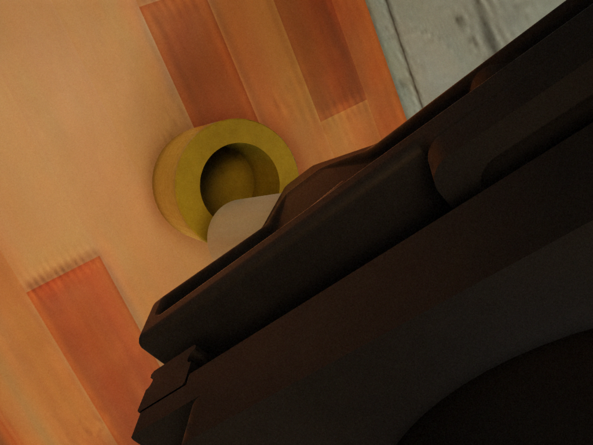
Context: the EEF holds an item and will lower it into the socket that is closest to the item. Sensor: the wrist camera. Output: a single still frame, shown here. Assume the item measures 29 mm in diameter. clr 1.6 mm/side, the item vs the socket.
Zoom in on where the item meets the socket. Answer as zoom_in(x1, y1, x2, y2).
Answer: zoom_in(50, 80, 370, 400)
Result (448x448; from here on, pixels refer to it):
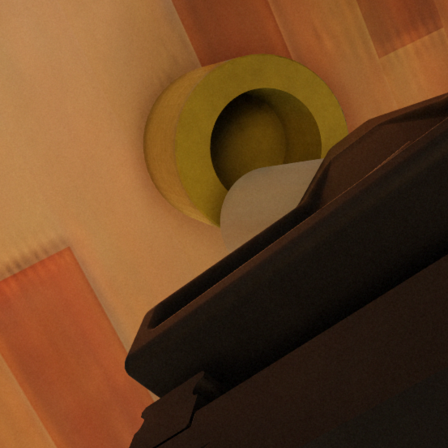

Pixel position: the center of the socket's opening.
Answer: (267, 147)

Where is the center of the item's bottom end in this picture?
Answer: (270, 221)

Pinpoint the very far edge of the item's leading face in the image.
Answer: (318, 228)

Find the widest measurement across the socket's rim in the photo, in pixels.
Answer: 119

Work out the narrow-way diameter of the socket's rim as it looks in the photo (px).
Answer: 111

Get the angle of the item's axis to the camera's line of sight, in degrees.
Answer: 25

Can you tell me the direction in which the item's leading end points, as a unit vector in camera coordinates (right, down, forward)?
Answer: [-0.50, 0.02, 0.86]

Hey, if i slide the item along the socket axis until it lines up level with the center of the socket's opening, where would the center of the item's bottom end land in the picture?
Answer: (265, 219)

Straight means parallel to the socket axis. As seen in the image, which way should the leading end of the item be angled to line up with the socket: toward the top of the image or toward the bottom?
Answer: top

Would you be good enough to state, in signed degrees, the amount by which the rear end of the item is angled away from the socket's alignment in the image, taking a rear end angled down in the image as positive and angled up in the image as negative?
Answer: -7°
